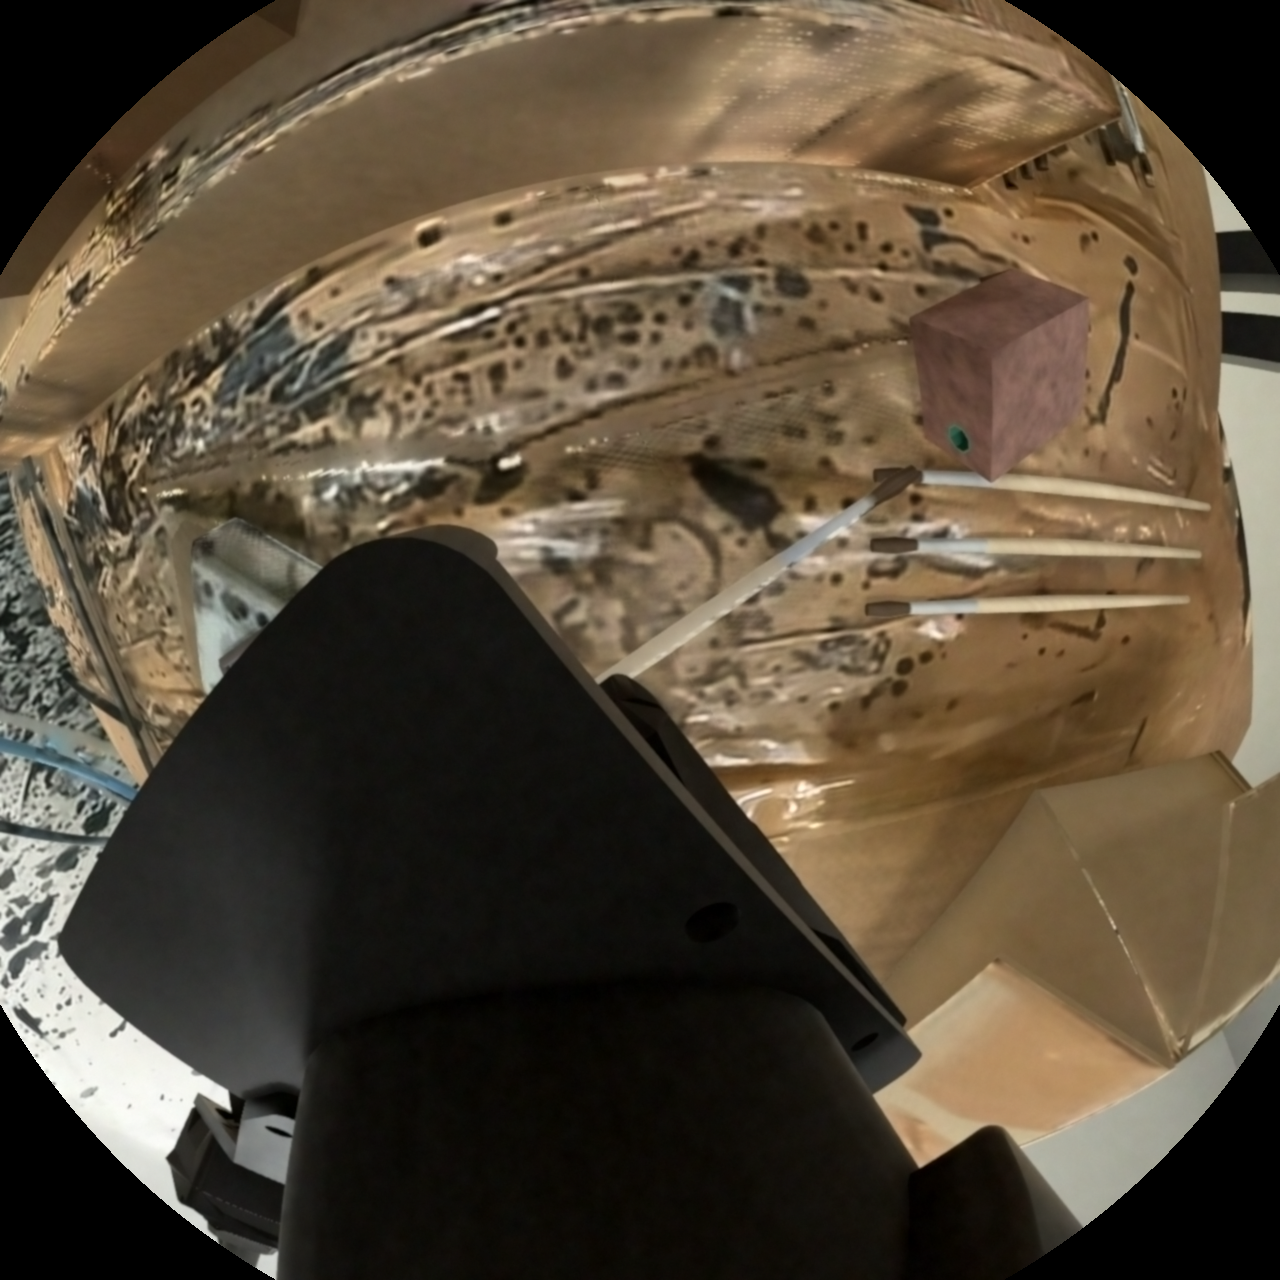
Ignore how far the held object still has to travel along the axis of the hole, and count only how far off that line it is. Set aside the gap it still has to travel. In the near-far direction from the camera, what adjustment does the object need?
Move it nearer the camera.

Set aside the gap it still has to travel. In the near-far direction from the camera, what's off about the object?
It's too far from the camera.

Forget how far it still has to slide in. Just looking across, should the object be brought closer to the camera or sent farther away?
closer
